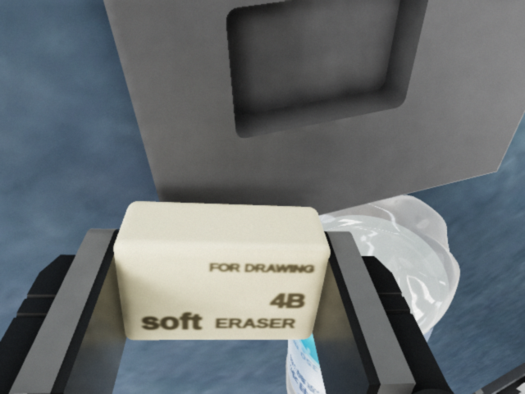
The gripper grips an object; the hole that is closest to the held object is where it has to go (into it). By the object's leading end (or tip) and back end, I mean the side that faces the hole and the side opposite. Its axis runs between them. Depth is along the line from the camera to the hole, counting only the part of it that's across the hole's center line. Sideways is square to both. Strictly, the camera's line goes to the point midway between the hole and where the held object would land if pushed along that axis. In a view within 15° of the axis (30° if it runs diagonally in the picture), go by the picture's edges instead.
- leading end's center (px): x=223, y=248
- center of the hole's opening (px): x=328, y=65
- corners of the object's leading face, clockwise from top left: x=129, y=197, x=317, y=203, x=300, y=290, x=137, y=288
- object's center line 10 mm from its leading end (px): x=223, y=278
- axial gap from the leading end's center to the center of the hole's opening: 12.4 mm
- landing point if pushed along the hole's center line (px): x=212, y=211
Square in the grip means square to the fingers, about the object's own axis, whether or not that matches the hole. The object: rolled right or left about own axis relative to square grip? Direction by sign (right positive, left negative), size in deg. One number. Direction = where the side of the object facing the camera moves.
1.4
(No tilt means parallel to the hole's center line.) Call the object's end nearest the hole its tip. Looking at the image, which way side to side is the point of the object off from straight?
Right
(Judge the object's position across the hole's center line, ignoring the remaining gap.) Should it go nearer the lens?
Yes
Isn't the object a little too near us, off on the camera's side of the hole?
No
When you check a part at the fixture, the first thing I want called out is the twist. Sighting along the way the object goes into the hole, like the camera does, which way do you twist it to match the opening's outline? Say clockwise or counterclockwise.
counterclockwise
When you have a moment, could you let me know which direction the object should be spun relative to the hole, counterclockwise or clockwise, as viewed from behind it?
Counterclockwise
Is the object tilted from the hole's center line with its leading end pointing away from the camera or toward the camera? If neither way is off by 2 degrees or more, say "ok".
away
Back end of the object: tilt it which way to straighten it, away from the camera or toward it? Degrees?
Away from the camera, 14.4°
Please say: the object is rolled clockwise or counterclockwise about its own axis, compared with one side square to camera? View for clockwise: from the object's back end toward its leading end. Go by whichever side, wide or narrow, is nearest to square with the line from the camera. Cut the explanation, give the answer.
clockwise
